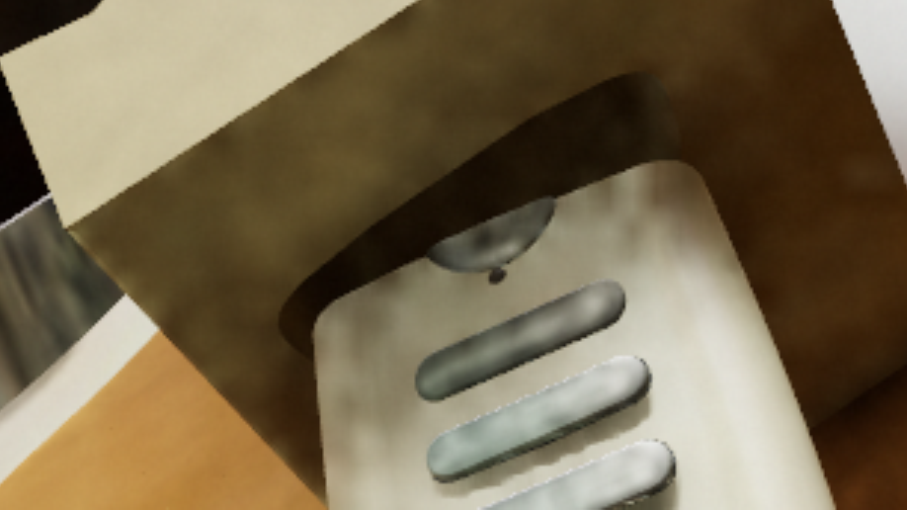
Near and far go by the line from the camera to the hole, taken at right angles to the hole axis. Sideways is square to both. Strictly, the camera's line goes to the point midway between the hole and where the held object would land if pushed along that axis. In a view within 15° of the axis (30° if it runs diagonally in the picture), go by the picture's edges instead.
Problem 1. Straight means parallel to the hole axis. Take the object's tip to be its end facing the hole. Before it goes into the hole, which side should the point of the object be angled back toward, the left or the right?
It should be angled back toward the left.
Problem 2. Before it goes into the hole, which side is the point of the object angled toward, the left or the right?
It's angled toward the right.
